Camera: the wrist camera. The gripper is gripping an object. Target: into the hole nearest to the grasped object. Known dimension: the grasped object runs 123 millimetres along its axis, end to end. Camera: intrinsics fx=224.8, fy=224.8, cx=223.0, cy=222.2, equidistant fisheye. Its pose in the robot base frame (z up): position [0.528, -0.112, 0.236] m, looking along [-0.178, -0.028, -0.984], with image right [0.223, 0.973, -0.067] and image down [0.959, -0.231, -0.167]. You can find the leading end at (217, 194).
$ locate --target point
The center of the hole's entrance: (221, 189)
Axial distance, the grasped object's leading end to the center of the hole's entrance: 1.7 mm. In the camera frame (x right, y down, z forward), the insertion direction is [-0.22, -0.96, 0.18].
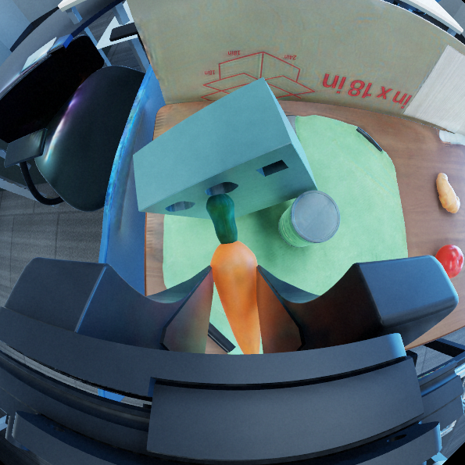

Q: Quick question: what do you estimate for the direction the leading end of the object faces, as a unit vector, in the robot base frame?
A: [-0.98, 0.00, 0.21]
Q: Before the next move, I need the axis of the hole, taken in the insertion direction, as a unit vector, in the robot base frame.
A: [-1.00, 0.00, 0.00]
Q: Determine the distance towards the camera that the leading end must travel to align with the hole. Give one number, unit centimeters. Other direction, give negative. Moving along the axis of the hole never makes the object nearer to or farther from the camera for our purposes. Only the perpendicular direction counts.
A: 0.35
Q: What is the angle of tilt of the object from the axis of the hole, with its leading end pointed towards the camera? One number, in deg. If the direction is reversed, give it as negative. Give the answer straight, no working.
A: 12
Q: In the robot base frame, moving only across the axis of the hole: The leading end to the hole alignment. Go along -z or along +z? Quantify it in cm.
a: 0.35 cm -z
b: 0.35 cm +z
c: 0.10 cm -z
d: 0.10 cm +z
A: b
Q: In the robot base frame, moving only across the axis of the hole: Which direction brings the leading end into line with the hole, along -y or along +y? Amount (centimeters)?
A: +y, 0.36 cm
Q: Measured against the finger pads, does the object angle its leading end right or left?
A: left
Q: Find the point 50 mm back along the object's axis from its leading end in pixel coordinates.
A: (235, 273)
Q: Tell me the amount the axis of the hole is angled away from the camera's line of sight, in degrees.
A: 71°
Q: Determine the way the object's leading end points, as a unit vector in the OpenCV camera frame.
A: [-0.23, -0.97, -0.04]
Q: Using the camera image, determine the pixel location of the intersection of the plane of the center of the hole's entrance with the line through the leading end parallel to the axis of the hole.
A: (216, 192)
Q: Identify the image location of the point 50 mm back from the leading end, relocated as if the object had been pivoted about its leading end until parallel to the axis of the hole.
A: (236, 276)
